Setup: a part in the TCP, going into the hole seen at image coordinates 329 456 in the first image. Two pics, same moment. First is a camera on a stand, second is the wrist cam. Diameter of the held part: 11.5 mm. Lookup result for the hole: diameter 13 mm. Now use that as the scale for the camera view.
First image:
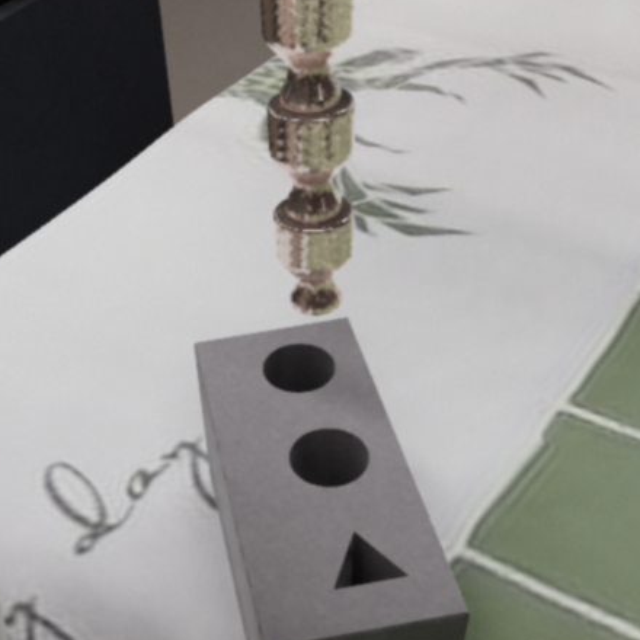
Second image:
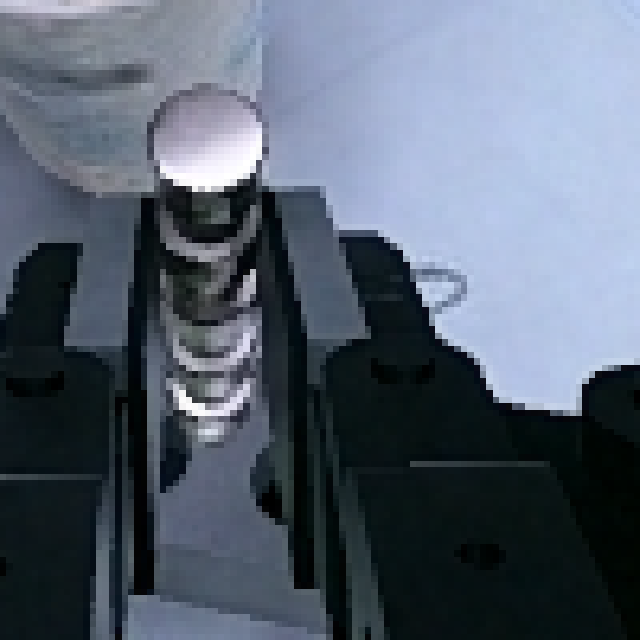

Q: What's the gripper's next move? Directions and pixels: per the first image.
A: Tilt the part's back end 4° closer to the camera, pivoting on its lower end. Shift the part 2.2 mm right and 11.6 mm closer to the camera. Then slide it straight in.
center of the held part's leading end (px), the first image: (316, 302)
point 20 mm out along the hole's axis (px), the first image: (330, 365)
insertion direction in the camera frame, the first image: [0.08, 0.67, 0.74]
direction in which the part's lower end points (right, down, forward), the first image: [0.10, 0.72, 0.69]
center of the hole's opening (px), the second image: (147, 451)
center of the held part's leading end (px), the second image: (210, 418)
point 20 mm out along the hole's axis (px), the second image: (131, 404)
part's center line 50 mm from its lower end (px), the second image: (208, 265)
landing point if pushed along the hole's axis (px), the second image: (223, 470)
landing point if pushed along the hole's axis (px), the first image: (316, 407)
